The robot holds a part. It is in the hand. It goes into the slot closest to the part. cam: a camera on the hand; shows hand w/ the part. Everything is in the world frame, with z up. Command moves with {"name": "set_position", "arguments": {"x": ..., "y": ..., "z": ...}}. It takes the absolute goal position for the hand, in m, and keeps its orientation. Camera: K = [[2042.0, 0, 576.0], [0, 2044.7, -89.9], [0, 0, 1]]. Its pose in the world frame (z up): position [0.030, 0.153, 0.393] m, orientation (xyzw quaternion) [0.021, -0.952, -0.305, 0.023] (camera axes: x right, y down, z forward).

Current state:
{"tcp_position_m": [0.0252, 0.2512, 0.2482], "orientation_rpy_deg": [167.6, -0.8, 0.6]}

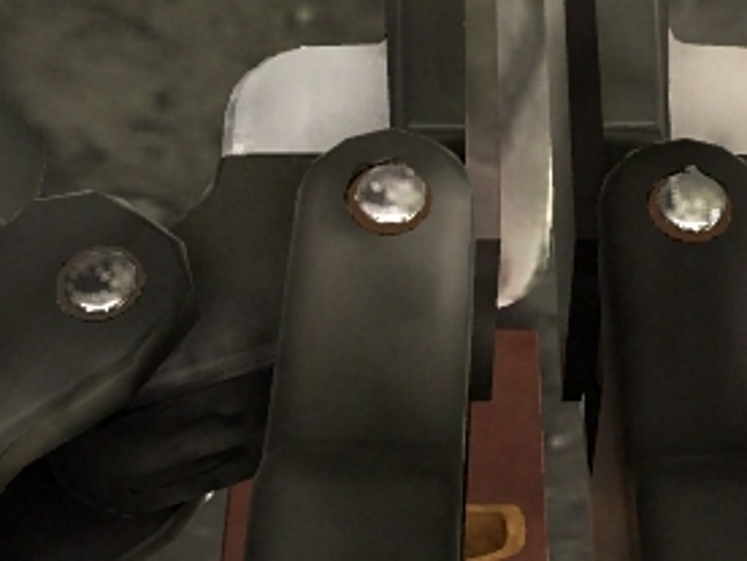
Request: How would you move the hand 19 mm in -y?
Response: {"name": "set_position", "arguments": {"x": 0.0252, "y": 0.2322, "z": 0.2482}}
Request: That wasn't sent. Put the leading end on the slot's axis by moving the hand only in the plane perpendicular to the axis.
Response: {"name": "set_position", "arguments": {"x": 0.0306, "y": 0.2511, "z": 0.2539}}
